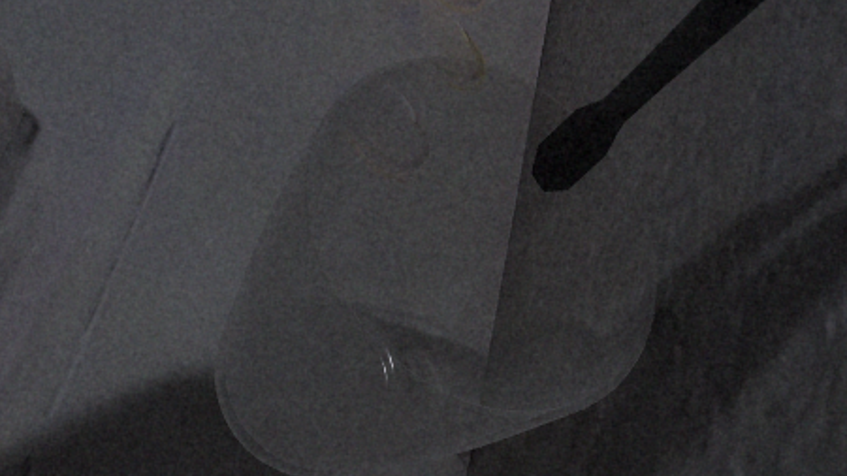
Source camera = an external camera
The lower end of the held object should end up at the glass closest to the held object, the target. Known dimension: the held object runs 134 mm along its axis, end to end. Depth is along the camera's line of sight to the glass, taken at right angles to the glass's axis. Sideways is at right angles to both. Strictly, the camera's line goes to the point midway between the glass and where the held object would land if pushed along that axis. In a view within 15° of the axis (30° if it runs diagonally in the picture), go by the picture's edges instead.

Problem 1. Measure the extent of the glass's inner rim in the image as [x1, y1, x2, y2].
[314, 62, 652, 411]
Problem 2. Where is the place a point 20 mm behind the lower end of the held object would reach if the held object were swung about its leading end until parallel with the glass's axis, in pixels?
[612, 114]
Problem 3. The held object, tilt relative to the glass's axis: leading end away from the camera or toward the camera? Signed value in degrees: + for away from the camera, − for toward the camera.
-7.9
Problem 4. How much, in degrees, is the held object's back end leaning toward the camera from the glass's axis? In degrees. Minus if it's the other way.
-7.9
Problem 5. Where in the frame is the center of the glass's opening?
[501, 222]
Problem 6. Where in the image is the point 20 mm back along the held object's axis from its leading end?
[619, 105]
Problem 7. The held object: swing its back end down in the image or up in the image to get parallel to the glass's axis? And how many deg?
down, 1.0°
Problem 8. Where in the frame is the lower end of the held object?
[538, 181]
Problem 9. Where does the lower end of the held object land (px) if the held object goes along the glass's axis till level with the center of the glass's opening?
[498, 216]
